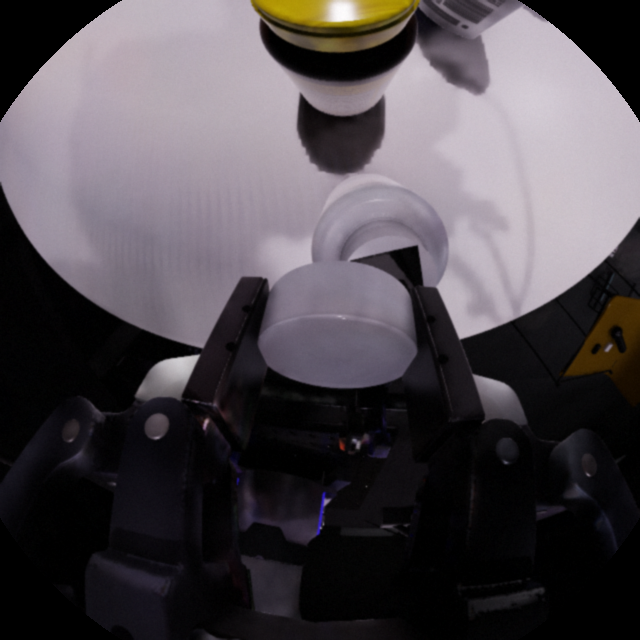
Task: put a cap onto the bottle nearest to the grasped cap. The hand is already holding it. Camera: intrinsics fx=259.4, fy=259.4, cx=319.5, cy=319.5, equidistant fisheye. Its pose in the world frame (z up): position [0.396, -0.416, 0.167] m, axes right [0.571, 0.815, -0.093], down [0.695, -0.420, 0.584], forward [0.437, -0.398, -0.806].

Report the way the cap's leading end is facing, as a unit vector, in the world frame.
[-0.28, 0.20, -0.94]
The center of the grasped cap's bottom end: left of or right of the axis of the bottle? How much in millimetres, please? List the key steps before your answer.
Leading end at (339, 313), bottle at (390, 282)
Gap along the axis ≈ 14.5 mm
Pushed straight on, it lands at (341, 288)
Its miss has a component of 49.8 px left
Scale that way ≈ 3.16 px/mm
Offset = 49.8 / 3.16 = 15.8 mm
So: Left, 15.8 mm
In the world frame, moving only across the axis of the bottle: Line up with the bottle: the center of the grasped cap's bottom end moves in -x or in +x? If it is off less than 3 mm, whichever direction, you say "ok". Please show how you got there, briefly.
Move right ≈ 15.8 mm, along [0.40, 0.92, 0.00]
Move away from the camera ≈ 0.2 mm, along [0.92, -0.40, 0.00]
x: 15.8 × 0.4 + 0.2 × 0.92 = 6.5 mm
So: +x
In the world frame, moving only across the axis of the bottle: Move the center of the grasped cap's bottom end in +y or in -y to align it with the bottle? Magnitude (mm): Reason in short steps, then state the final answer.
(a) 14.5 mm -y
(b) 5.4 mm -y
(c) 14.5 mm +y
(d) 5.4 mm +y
Move right ≈ 15.8 mm, along [0.40, 0.92, 0.00]
Move away from the camera ≈ 0.2 mm, along [0.92, -0.40, 0.00]
y: 15.8 × 0.92 + 0.2 × -0.4 = 14.5 mm
So: c
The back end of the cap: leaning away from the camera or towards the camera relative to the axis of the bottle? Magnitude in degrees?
Away, 20°
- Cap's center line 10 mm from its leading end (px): (337, 346)
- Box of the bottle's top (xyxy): [341, 235, 437, 322]
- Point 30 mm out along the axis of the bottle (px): (407, 346)
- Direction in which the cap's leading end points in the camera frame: [0.09, -0.83, 0.55]
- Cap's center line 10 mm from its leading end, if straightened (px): (338, 337)
